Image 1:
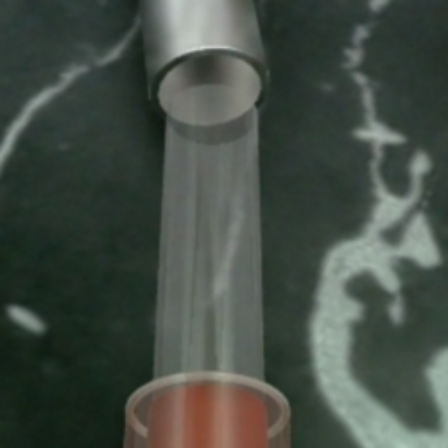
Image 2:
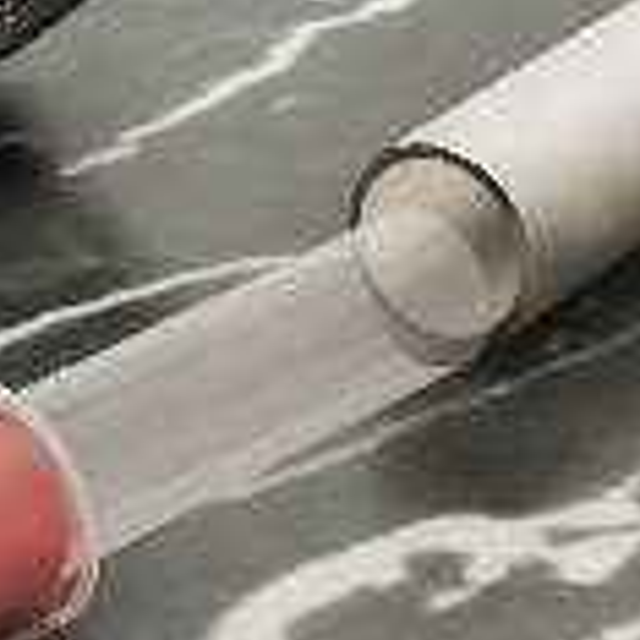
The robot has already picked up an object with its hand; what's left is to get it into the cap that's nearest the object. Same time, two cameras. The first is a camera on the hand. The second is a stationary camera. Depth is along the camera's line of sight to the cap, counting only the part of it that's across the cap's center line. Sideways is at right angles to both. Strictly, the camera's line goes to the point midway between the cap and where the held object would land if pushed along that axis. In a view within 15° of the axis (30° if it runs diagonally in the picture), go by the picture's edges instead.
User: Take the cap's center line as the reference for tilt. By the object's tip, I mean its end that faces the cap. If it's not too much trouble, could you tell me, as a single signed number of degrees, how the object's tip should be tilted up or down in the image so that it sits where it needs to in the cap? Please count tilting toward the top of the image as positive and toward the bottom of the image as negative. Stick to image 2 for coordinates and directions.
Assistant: +5°
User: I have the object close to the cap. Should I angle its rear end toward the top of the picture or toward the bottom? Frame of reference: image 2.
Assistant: Bottom
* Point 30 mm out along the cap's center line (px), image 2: [153, 433]
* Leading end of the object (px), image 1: [212, 115]
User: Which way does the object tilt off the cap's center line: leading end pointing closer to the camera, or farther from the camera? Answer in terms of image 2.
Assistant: Closer
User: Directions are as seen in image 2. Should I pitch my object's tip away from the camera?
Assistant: Yes.
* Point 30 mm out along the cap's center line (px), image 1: [244, 317]
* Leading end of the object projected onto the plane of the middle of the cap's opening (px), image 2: [441, 279]
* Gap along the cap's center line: 1.8 mm
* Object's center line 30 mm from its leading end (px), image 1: [208, 345]
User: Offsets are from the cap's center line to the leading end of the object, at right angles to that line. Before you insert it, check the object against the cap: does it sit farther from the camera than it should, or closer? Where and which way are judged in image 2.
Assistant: Farther
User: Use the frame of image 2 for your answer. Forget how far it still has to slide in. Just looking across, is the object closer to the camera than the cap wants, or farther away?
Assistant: farther away
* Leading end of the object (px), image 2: [425, 289]
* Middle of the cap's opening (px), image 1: [209, 91]
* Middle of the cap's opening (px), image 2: [439, 248]
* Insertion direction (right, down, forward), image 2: [0.57, -0.41, 0.71]
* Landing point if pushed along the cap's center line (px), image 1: [210, 103]
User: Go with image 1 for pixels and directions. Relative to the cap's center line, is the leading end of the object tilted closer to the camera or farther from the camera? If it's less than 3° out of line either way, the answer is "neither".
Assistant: neither
